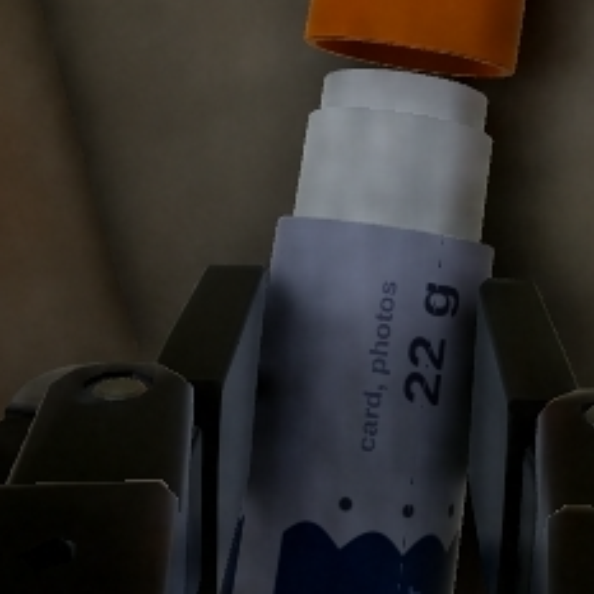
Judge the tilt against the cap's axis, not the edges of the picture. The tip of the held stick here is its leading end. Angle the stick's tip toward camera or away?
toward
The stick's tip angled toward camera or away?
away
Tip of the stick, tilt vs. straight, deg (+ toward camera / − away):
-7°
